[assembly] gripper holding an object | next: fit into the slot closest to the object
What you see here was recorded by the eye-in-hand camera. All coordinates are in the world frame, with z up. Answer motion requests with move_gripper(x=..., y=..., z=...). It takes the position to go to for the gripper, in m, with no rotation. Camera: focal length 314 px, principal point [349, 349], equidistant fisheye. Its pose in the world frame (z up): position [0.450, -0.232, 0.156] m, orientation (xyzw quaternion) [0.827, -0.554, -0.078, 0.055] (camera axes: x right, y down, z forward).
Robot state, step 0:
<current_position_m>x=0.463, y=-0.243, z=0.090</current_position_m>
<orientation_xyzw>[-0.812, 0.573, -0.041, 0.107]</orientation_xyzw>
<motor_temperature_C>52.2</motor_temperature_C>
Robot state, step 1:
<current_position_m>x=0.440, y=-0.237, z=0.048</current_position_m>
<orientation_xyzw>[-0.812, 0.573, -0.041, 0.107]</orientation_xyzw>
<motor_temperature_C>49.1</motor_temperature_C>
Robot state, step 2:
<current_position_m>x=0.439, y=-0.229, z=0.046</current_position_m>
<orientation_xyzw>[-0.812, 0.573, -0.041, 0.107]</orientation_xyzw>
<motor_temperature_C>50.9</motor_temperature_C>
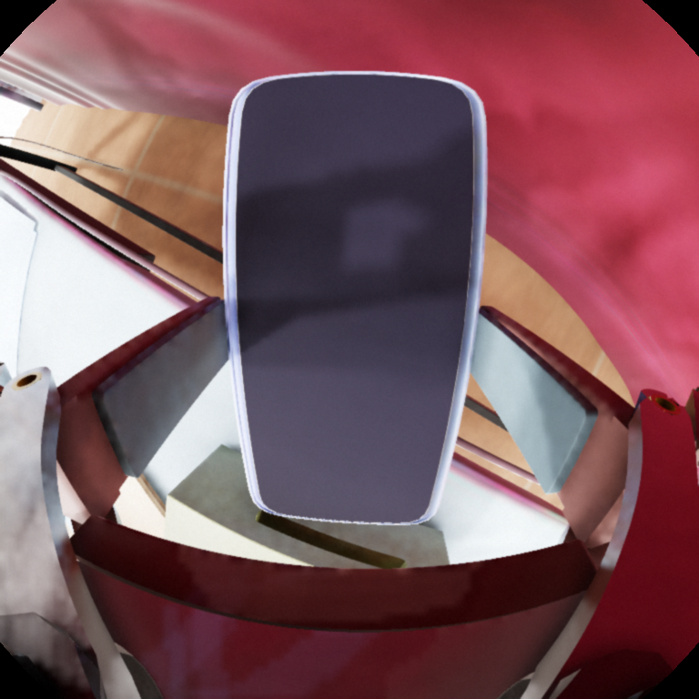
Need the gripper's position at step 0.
x=0.463, y=-0.243, z=0.090
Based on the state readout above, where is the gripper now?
x=0.439, y=-0.229, z=0.046
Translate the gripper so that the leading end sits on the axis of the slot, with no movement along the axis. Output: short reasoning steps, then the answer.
Now at x=0.439, y=-0.229, z=0.046
Move by x=0.000, y=-0.004, z=-0.007
x: 0.439 + 0.000 = 0.439
y: -0.229 - 0.004 = -0.233
z: 0.046 - 0.007 = 0.039
Answer: move_gripper(x=0.439, y=-0.233, z=0.039)
